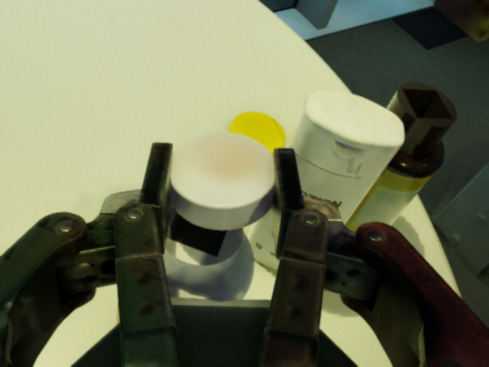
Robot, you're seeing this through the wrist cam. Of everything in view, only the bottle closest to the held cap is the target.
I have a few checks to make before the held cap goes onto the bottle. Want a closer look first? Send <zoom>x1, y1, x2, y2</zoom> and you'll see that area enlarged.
<zoom>80, 130, 310, 360</zoom>
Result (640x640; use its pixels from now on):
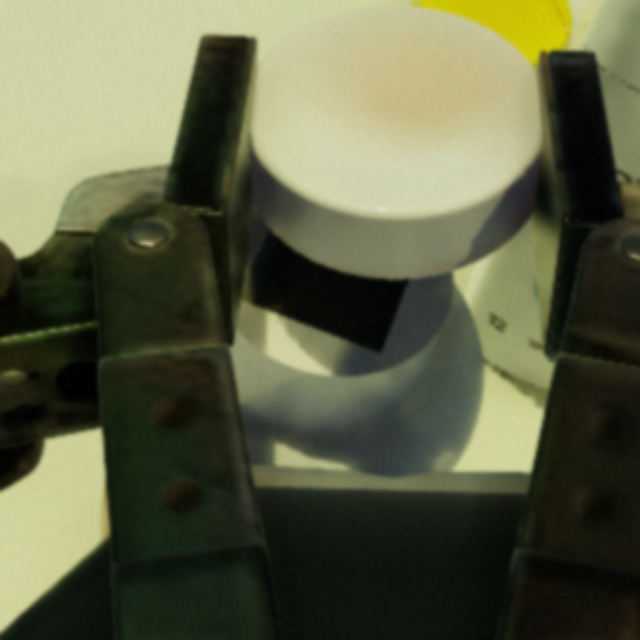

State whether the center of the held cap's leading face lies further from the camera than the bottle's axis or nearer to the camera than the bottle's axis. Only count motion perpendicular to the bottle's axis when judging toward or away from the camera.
further

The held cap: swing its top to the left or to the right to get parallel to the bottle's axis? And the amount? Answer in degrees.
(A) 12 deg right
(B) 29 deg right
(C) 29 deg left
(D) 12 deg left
A

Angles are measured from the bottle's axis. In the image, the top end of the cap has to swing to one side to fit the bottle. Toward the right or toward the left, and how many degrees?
Toward the right, 12°

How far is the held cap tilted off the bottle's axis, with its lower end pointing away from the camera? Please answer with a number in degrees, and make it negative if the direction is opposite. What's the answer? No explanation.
-4
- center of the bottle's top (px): (333, 266)
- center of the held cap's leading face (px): (395, 166)
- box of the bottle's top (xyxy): [209, 167, 453, 376]
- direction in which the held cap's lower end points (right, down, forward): [-0.04, 0.70, 0.71]
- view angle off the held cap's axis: 44 deg
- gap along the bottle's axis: 17 mm
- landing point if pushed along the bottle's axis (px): (372, 236)
